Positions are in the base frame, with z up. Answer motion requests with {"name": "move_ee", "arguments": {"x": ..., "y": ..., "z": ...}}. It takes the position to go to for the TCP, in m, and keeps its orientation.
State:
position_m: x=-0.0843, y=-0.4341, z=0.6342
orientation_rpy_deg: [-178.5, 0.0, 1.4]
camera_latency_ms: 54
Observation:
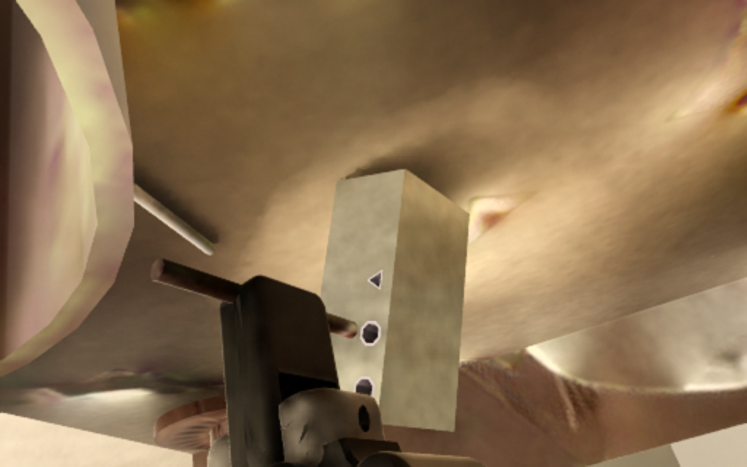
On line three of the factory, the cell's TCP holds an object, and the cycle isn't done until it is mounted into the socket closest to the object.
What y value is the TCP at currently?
-0.4341 m

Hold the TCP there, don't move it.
{"name": "move_ee", "arguments": {"x": -0.0843, "y": -0.4341, "z": 0.6342}}

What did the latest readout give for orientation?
[-178.5, 0.0, 1.4]
